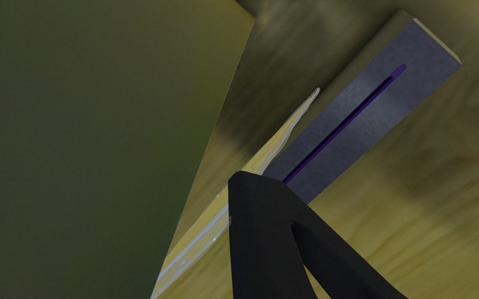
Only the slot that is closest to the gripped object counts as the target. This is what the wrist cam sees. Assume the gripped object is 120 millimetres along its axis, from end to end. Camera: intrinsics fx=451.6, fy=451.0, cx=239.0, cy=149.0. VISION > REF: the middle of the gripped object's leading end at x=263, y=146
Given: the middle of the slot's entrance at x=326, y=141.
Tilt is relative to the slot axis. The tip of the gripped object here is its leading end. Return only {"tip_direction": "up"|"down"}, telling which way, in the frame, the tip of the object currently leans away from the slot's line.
{"tip_direction": "up"}

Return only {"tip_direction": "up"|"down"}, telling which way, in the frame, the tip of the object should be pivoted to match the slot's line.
{"tip_direction": "down"}

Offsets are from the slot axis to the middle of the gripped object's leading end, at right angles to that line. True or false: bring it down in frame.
False

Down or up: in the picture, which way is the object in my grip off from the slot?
down

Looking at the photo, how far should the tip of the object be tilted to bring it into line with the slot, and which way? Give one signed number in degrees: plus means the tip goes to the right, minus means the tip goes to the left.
4.1°

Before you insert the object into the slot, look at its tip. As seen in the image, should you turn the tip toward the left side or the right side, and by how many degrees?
The right side, 4.1 degrees
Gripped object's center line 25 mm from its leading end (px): x=247, y=167
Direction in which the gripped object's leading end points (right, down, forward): [0.31, -0.34, 0.89]
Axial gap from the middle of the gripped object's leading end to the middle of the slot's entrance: 4.5 mm
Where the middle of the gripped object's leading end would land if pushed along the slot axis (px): x=267, y=144
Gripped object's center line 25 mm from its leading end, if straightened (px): x=243, y=163
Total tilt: 5.5 degrees
